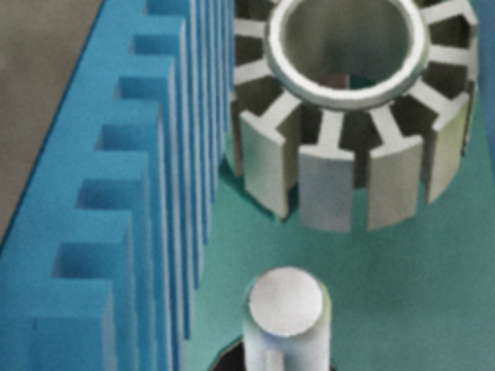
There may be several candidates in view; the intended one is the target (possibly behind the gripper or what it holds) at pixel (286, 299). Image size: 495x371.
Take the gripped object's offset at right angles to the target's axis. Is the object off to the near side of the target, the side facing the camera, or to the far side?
far
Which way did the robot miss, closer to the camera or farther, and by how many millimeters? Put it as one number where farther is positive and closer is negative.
+2.1 mm
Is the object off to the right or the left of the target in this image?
The right
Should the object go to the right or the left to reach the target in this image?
The left
